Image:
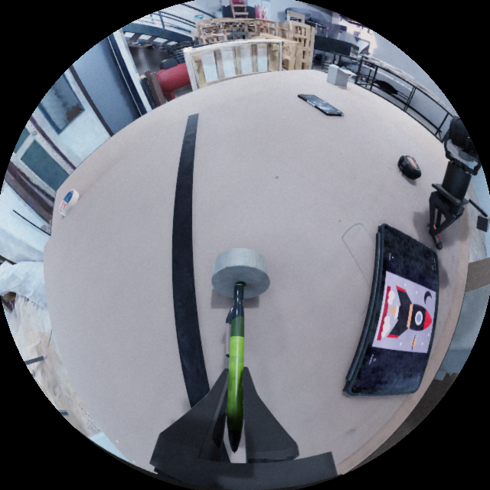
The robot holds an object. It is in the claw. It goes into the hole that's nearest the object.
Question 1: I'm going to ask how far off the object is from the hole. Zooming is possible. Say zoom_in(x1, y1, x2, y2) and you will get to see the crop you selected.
zoom_in(190, 240, 290, 340)
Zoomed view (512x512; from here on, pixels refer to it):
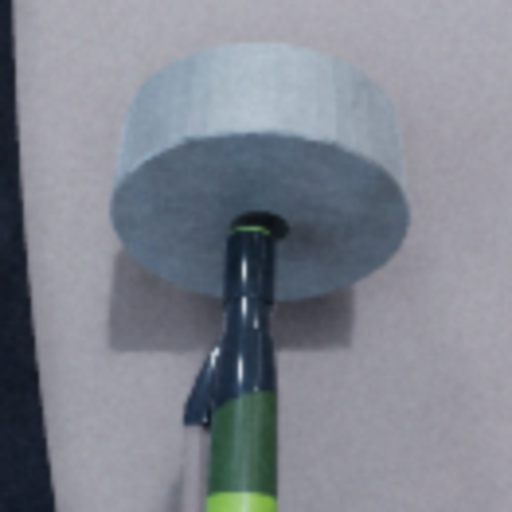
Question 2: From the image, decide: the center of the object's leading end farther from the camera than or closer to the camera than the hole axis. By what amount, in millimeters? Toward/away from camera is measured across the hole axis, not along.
2 mm farther
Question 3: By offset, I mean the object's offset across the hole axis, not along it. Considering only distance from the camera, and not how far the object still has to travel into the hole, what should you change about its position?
Move it closer to the camera
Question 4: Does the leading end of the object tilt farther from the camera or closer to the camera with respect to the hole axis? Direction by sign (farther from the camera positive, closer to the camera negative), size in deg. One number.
-1
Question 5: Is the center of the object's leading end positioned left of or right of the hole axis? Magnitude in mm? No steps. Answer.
2 mm left
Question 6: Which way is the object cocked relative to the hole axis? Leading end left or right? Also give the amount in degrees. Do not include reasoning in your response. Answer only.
0 deg
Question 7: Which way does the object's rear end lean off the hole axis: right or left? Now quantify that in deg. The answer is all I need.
0 deg
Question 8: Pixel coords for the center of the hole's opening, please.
[259, 228]
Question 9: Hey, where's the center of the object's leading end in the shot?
[251, 234]
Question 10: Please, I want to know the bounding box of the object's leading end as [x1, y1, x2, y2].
[229, 223, 272, 246]
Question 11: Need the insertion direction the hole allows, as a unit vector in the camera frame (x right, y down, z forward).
[0.01, -0.68, 0.74]
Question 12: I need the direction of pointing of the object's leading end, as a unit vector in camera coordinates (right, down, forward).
[0.01, -0.69, 0.72]
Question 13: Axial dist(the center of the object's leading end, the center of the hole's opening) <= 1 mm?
Yes
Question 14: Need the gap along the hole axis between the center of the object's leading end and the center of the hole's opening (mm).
0
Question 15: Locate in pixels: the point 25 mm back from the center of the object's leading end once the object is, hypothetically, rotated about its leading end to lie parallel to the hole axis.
[246, 352]
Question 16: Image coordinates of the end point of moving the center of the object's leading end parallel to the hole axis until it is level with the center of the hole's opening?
[251, 234]
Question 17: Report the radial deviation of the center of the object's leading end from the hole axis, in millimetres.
3
